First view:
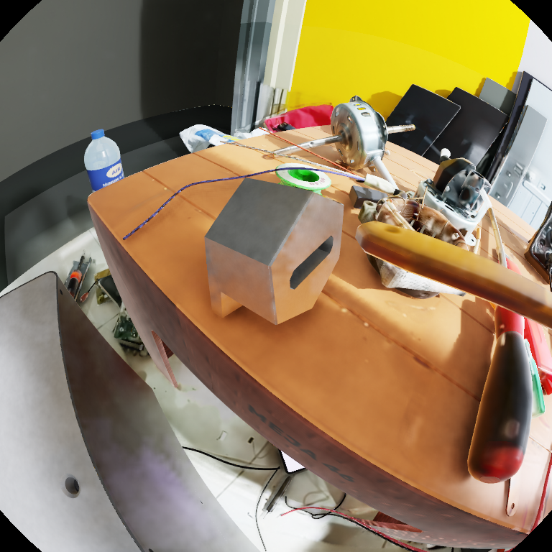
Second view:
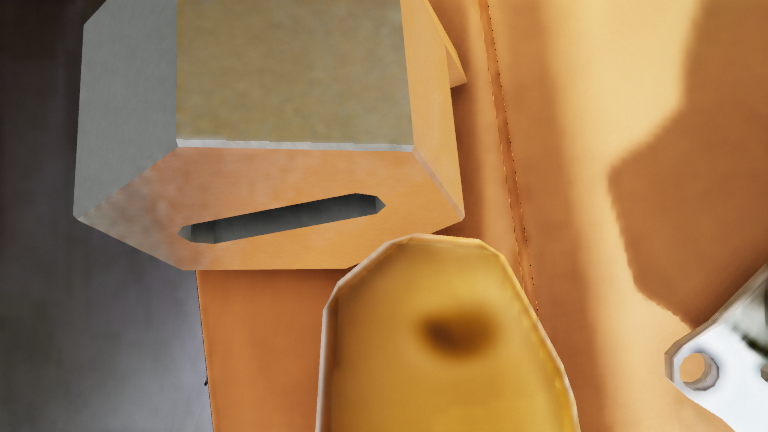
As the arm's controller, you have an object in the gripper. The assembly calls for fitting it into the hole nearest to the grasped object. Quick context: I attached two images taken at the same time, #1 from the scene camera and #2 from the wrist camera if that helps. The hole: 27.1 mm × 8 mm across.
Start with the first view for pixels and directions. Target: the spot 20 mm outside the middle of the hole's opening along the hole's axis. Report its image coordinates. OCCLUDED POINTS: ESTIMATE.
(369, 283)
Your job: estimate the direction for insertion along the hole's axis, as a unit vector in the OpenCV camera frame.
[-0.78, -0.37, 0.50]
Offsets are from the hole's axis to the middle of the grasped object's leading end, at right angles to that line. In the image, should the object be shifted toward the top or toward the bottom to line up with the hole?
Toward the bottom
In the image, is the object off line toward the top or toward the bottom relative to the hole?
Toward the top
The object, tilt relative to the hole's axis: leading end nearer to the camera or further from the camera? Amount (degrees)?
nearer, 1.2°
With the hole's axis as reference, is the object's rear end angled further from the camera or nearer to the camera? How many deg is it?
further, 1.2°
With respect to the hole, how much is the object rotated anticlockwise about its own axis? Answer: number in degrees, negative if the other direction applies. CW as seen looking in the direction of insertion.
-13.3
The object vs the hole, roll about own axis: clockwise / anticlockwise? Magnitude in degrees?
clockwise, 13.3°
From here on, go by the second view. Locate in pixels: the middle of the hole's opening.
(279, 220)
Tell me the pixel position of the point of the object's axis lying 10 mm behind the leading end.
(434, 324)
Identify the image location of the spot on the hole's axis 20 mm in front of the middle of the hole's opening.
(284, 379)
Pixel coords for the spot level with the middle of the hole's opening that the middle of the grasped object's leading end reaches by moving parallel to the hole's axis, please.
(418, 177)
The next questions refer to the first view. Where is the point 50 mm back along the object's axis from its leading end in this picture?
(486, 280)
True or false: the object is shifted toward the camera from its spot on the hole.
False
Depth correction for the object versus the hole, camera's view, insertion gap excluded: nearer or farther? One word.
nearer
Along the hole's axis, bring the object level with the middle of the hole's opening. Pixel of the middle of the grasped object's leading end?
(341, 224)
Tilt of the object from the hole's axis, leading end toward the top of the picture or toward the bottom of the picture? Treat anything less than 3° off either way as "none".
none
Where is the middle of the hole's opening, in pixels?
(313, 260)
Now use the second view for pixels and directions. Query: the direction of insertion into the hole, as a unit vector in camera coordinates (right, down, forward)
[-0.08, -0.93, 0.35]
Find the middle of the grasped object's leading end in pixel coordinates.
(423, 236)
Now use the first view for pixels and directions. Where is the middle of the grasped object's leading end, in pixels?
(358, 229)
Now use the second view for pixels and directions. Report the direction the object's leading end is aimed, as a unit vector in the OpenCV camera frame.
[-0.10, -0.93, 0.35]
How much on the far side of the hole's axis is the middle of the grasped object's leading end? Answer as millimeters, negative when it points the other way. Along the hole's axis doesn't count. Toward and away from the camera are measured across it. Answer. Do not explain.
-10.9
